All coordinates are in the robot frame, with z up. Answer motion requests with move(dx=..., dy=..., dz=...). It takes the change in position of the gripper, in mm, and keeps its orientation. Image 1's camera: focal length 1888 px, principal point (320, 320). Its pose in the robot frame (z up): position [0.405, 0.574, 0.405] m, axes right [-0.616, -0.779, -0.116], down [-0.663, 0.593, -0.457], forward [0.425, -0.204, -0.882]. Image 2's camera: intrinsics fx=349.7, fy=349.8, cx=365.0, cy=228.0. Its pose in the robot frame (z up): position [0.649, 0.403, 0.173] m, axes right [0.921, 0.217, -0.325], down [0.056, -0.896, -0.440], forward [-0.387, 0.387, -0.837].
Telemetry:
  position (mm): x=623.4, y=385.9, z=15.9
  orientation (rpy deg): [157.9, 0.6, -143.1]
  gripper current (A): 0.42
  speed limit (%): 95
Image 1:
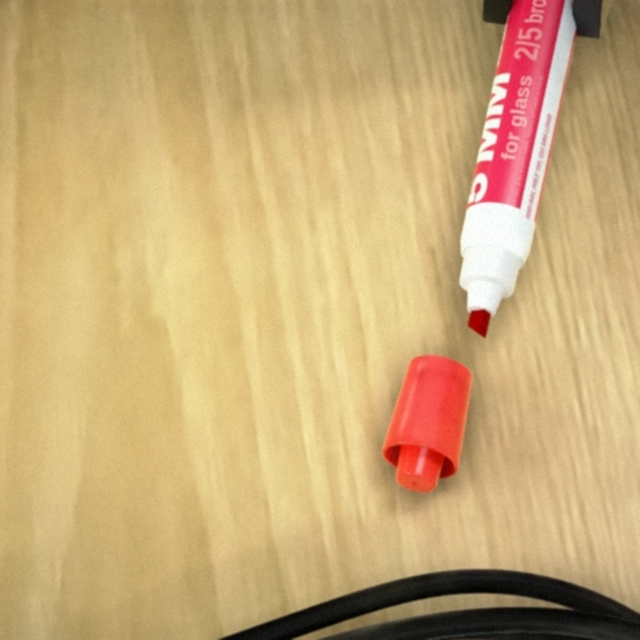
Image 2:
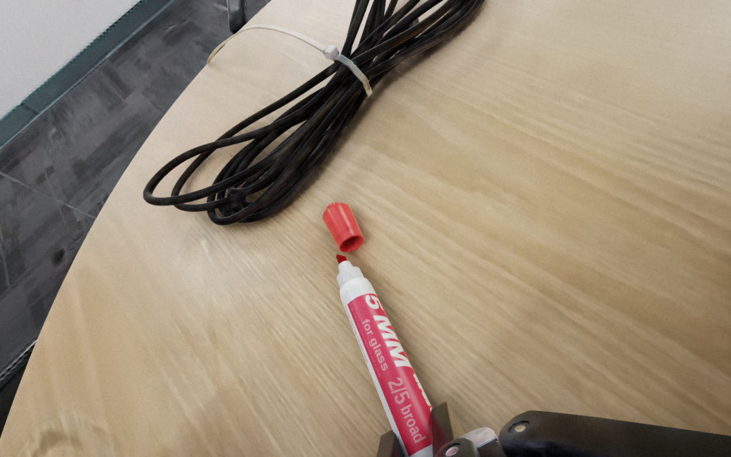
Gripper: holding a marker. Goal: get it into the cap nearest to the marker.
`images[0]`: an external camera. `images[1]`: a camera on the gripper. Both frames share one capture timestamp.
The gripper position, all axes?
x=623.4, y=385.9, z=15.9
